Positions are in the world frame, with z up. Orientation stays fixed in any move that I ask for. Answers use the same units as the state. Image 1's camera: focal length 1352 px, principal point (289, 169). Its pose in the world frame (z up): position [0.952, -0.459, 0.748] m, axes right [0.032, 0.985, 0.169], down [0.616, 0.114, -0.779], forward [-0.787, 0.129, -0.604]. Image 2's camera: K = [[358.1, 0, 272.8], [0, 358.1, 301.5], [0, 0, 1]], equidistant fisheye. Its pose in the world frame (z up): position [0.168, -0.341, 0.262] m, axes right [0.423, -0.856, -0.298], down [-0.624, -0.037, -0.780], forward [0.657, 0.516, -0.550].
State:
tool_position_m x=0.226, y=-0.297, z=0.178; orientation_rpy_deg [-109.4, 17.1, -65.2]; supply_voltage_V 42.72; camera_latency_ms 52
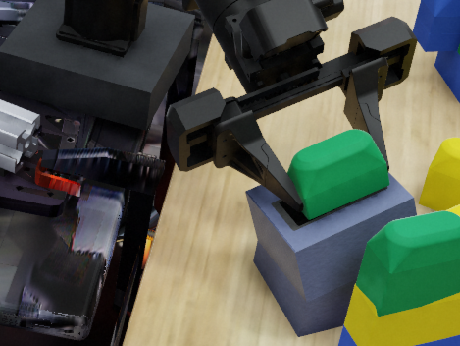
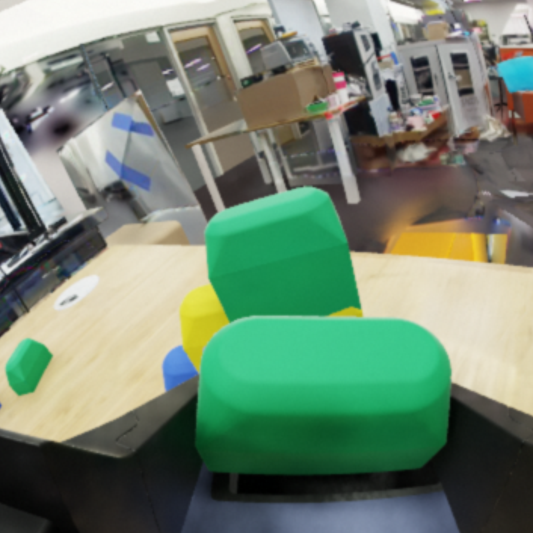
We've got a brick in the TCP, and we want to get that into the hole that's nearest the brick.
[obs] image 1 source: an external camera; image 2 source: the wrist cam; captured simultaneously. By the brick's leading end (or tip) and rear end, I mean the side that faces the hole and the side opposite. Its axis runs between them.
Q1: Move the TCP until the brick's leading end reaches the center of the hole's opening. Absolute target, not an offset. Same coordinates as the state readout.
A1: x=0.224, y=-0.303, z=0.172
